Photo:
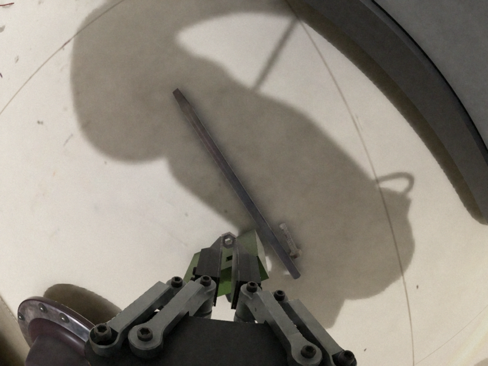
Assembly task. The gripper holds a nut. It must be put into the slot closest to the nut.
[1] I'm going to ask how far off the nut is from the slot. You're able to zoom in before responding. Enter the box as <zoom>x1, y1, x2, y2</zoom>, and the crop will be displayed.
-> <zoom>190, 190, 290, 290</zoom>
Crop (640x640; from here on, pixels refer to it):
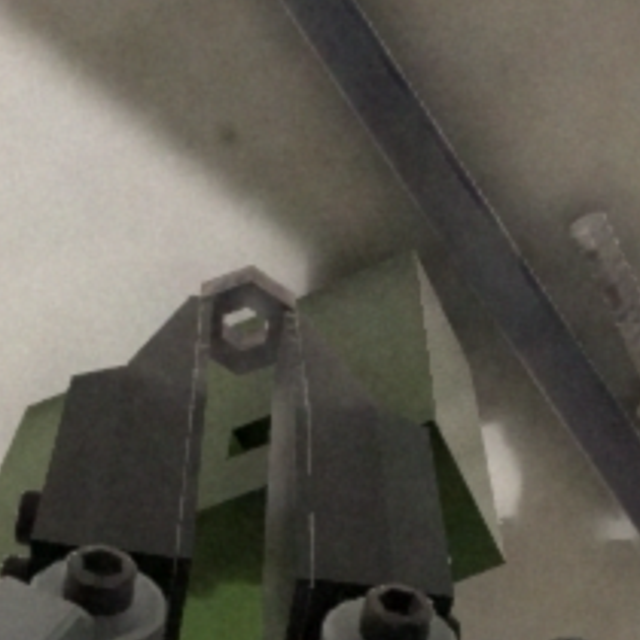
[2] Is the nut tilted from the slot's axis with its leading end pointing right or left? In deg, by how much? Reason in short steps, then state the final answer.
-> Leading end at (263, 358)
10 mm back along its center line: (228, 287)
If it were straight, that would be at (225, 284)
The difference has a component of 1.5 px right
At about 8.91 px/mm, that's 1.5 / 8.91 = 0.2 mm
Its back end leans asin(0.2 / 10) = 1° that way, so its leading end points left
Answer: Left, 1°
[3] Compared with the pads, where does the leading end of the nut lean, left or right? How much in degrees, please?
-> Right, 32°
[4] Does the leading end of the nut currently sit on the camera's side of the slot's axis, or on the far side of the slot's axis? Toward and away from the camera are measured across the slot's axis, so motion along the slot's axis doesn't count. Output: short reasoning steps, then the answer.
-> Leading end at (263, 358), slot at (292, 419)
Gap along the axis ≈ 9.4 mm
Pushed straight in, it lands at (298, 425)
Its miss has a component of 8.2 px towards the camera
Scale that way ≈ 3.29 px/mm
Offset = 8.2 / 3.29 = 2.5 mm
Answer: Camera's side
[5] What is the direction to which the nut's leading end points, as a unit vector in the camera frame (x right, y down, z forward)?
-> [0.37, 0.89, 0.25]
